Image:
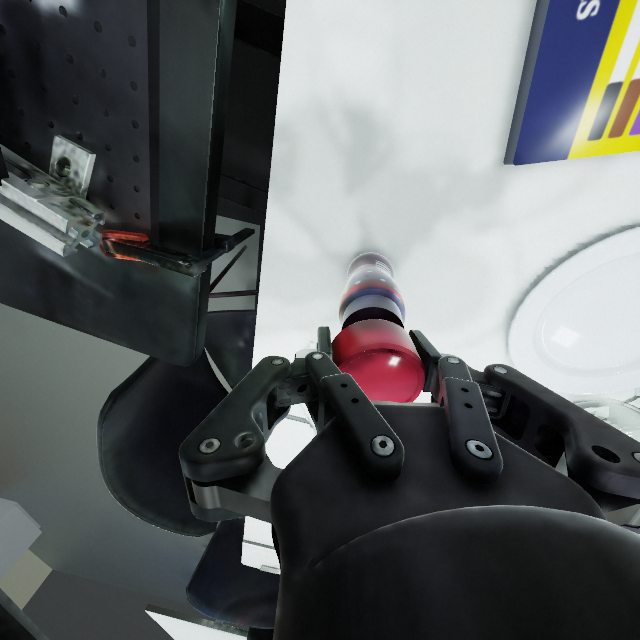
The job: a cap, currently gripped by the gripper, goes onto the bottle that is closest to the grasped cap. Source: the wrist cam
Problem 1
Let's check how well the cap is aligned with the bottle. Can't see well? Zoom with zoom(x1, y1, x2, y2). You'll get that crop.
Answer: zoom(290, 270, 420, 400)
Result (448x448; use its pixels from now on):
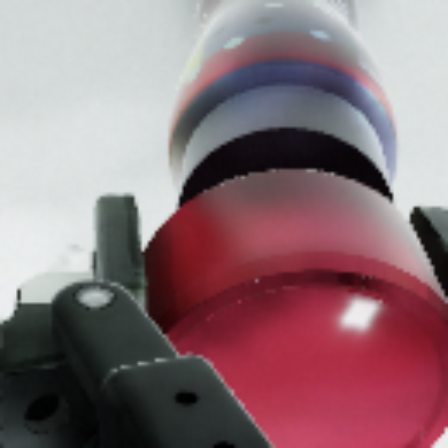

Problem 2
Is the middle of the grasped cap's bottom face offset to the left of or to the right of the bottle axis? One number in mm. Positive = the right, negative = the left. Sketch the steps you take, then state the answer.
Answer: Leading end at (275, 290), bottle at (284, 223)
Gap along the axis ≈ 16.7 mm
Pushed straight on, it lands at (273, 236)
Its miss has a component of 11.2 px to the left
Scale that way ≈ 5.21 px/mm
Offset = 11.2 / 5.21 = 2.1 mm
Answer: -2.1

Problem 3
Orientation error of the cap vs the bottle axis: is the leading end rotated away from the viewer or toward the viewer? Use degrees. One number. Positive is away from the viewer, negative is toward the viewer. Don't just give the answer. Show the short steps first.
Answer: Leading end at (275, 290)
20 mm back along its center line: (291, 366)
If it were straight, that would be at (279, 368)
The difference has a component of 1.2 px toward the viewer
At about 4.62 px/mm, that's 1.2 / 4.62 = 0.3 mm
Its rear end leans asin(0.3 / 20) = 1° that way, so its leading end points away from the viewer
Answer: +1

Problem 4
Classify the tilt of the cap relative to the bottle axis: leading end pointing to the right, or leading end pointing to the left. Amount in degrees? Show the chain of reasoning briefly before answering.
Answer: Leading end at (275, 290)
20 mm back along its center line: (291, 366)
If it were straight, that would be at (279, 368)
The difference has a component of 12.3 px to the right
At about 6.32 px/mm, that's 12.3 / 6.32 = 1.9 mm
Its rear end leans asin(1.9 / 20) = 5° that way, so its leading end points to the left
Answer: 5° left
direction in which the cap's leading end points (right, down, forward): [0.04, -0.50, 0.87]
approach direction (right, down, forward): [0.14, -0.52, 0.85]
